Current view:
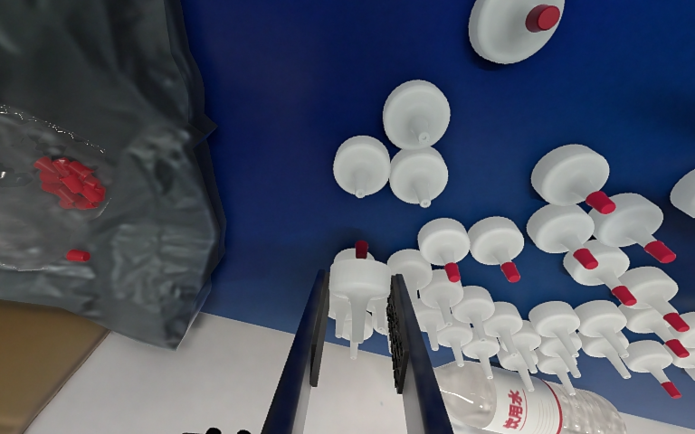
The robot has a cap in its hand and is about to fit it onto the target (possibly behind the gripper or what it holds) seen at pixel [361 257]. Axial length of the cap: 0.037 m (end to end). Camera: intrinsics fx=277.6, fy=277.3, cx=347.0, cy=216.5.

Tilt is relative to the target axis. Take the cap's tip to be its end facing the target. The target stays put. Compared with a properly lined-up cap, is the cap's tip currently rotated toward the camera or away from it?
The tip is rotated 25.1° toward the camera.

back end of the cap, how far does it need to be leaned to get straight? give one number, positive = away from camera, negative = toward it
-25.1°

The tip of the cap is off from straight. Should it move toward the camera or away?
away
